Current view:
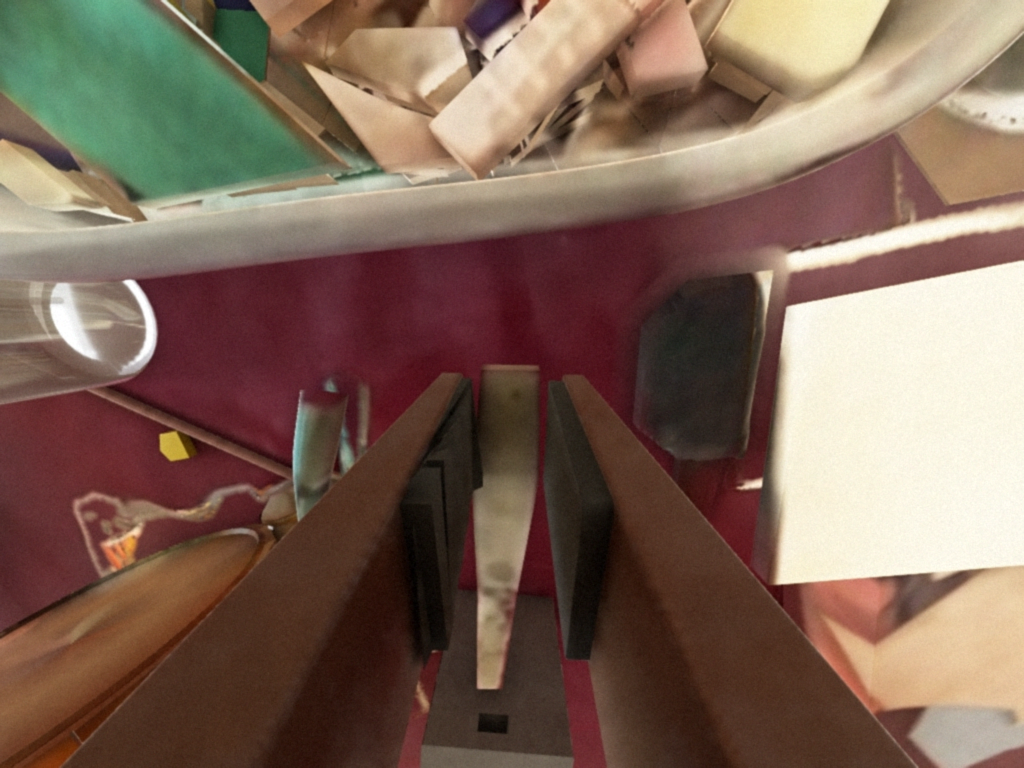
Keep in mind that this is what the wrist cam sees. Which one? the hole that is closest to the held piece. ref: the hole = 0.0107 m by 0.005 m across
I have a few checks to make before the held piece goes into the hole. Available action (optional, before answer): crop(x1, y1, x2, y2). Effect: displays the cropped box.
crop(410, 590, 580, 760)
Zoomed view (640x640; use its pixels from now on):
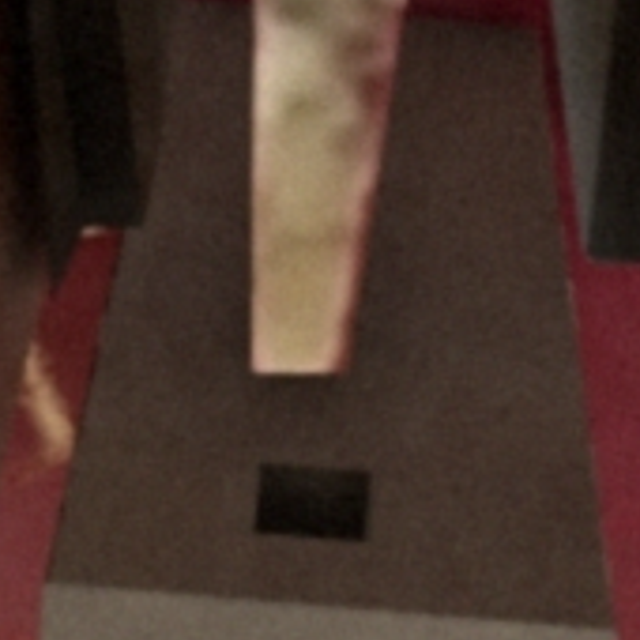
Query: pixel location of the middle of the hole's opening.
(314, 501)
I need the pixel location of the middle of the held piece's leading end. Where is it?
(301, 346)
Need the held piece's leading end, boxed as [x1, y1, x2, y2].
[251, 320, 348, 374]
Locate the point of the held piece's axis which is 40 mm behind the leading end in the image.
(320, 55)
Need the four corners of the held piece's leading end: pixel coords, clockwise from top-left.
(255, 320), (348, 323), (347, 374), (251, 371)
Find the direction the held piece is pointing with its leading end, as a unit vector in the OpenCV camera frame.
[-0.06, 0.94, 0.35]
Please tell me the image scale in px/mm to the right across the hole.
10.7
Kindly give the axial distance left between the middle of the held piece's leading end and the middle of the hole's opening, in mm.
14.4 mm
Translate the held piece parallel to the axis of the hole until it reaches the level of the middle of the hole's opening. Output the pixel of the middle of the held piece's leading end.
(289, 461)
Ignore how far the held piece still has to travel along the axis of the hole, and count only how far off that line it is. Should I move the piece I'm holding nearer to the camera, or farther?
I should move it nearer.
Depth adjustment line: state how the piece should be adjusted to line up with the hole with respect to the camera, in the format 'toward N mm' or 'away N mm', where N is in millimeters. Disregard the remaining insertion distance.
toward 2.6 mm
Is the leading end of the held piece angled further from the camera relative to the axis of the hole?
yes
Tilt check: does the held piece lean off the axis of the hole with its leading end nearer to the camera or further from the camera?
further
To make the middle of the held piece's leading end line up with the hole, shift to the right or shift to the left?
right
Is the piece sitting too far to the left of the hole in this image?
Yes
